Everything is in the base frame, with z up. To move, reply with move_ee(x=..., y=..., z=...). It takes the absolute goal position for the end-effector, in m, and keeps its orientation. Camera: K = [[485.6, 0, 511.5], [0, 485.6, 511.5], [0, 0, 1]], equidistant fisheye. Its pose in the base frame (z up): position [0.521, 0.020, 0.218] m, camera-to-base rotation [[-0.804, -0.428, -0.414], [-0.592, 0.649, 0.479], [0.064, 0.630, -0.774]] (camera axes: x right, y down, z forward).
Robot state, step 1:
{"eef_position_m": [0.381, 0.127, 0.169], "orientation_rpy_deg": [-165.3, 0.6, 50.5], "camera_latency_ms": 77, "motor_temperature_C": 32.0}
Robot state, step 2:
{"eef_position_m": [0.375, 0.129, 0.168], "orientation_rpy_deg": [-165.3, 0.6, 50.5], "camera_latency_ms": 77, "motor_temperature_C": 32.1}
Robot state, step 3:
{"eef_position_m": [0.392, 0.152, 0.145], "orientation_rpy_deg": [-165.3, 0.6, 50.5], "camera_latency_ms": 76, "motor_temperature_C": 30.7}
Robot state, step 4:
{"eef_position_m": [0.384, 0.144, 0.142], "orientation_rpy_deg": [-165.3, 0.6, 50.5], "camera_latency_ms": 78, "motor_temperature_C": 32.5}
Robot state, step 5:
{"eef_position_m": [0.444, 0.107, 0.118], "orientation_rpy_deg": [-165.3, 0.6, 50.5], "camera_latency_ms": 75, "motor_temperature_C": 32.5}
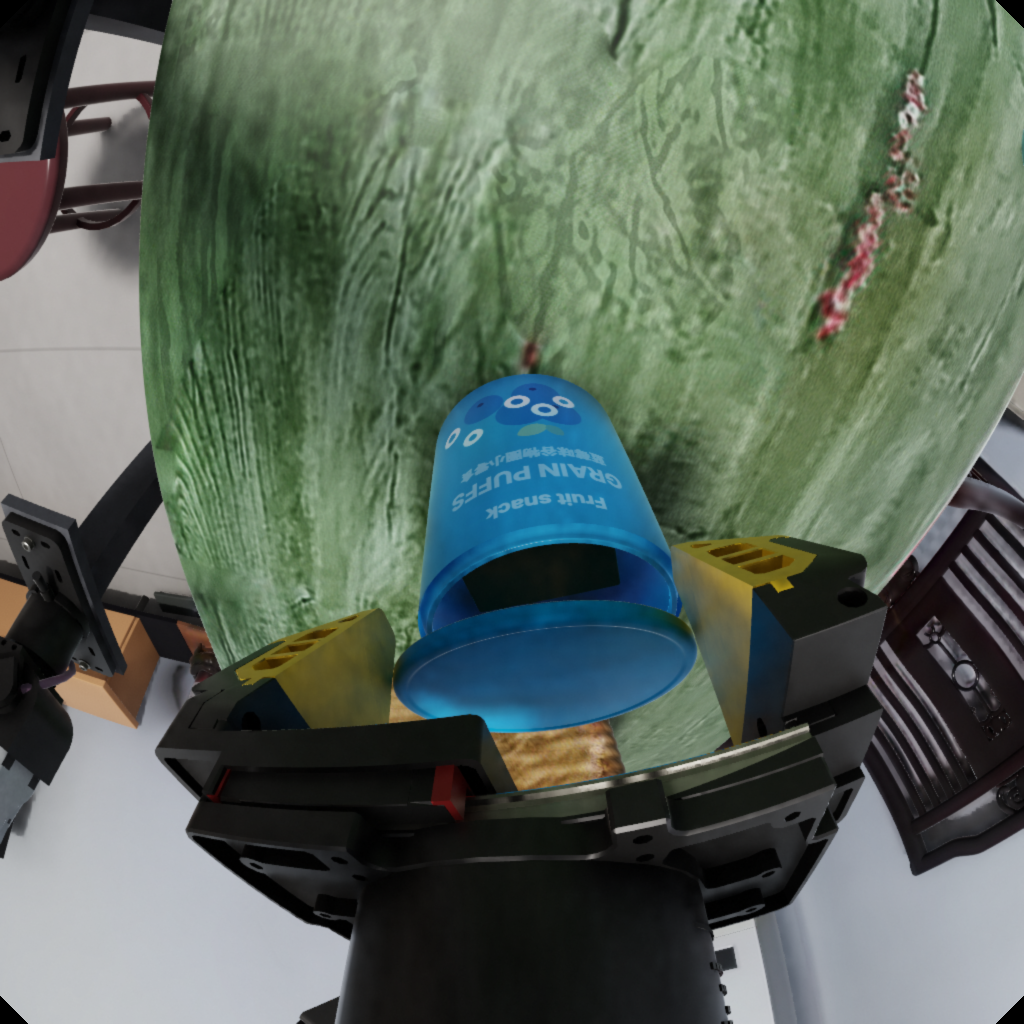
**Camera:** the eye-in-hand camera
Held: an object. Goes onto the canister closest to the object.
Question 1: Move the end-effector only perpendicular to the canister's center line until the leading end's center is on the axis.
move_ee(x=0.442, y=0.102, z=0.118)
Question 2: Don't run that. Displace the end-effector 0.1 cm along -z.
move_ee(x=0.444, y=0.107, z=0.117)
